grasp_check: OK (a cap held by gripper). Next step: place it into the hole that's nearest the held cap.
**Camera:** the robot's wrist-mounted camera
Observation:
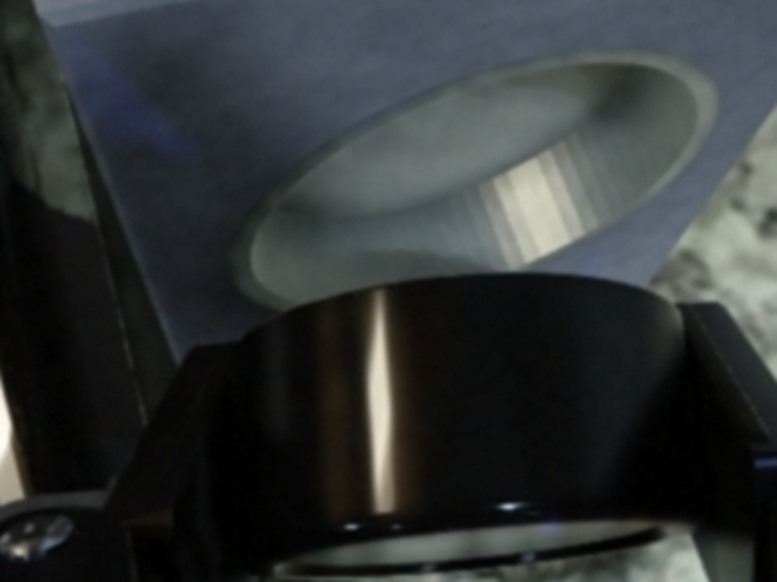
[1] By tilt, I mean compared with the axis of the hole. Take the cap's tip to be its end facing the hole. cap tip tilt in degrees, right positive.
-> 15
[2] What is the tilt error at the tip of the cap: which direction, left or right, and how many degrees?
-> Right, 15°
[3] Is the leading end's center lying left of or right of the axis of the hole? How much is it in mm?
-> Left, 7.5 mm
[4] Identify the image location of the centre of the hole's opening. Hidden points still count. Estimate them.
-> x=480, y=202
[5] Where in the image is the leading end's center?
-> x=459, y=347
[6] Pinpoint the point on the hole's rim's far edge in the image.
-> x=501, y=274
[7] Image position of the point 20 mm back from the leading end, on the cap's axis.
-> x=477, y=542
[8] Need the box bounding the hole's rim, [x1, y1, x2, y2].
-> [251, 63, 698, 306]
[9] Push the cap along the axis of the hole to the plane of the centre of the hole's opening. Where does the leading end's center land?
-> x=414, y=225
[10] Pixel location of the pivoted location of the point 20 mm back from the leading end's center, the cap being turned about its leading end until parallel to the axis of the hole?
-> x=527, y=530
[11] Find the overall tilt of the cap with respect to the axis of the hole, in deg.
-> 15 deg
